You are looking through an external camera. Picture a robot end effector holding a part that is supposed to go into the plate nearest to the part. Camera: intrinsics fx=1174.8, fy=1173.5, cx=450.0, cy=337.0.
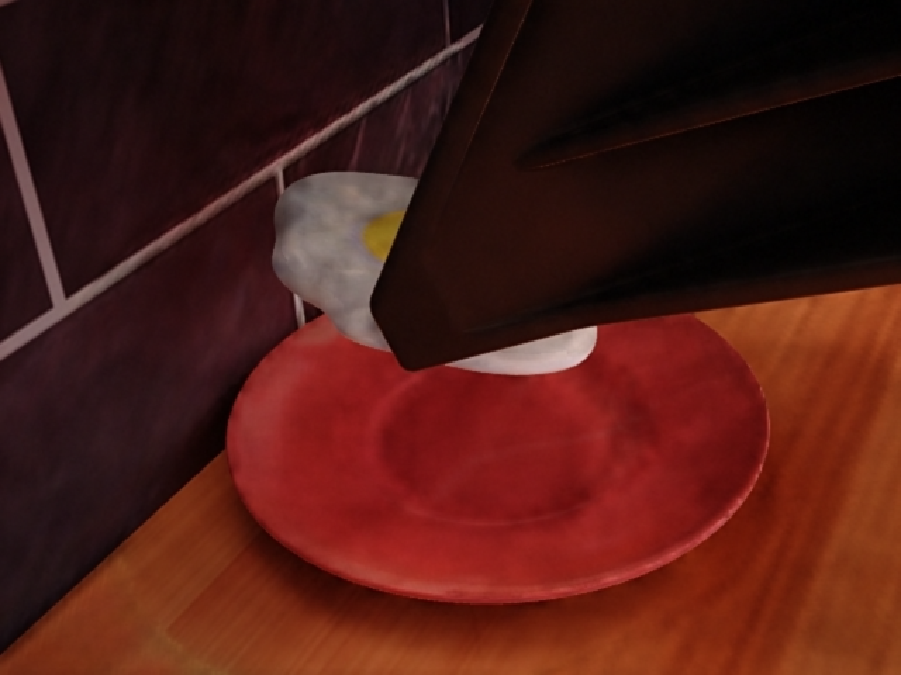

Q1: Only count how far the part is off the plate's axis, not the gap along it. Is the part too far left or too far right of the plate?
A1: left
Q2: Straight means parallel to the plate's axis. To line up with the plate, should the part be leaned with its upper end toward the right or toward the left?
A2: Its upper end should be leaned toward the left.
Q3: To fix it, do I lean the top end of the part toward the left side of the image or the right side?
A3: Left side
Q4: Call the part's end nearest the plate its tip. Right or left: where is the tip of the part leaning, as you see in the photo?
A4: left
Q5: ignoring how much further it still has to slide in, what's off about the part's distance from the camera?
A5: it's too close
